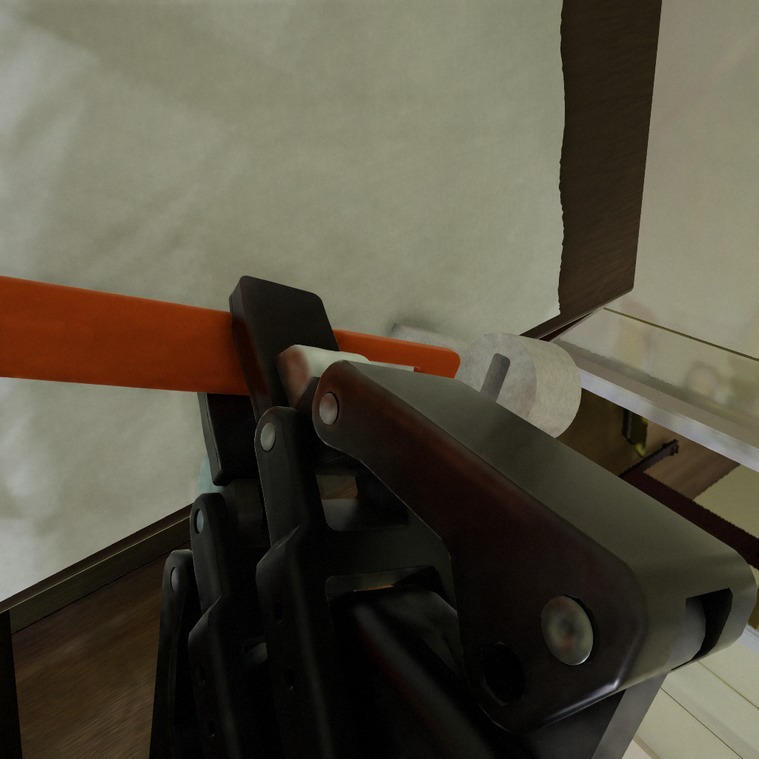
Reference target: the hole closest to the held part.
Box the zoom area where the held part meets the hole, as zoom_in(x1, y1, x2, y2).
zoom_in(420, 320, 550, 450)
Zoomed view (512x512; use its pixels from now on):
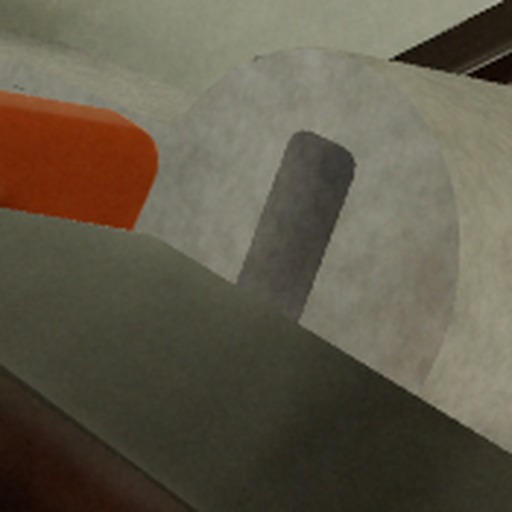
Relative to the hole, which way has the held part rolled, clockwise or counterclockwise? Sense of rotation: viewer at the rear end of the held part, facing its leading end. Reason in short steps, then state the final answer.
Across its leading end, its midline runs from (65, 334) to (153, 134)
Matched to the hole, that would run from (71, 338) to (146, 130)
So it's rolled about 5° clockwise
=> Clockwise
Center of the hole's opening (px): (282, 260)
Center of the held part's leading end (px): (108, 235)
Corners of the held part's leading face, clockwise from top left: (129, 118), (177, 150), (87, 351), (42, 316)
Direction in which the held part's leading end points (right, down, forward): [0.75, 0.07, 0.65]
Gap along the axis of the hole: 21.1 mm
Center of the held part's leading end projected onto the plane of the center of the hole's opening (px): (281, 257)
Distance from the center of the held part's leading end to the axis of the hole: 0.3 mm
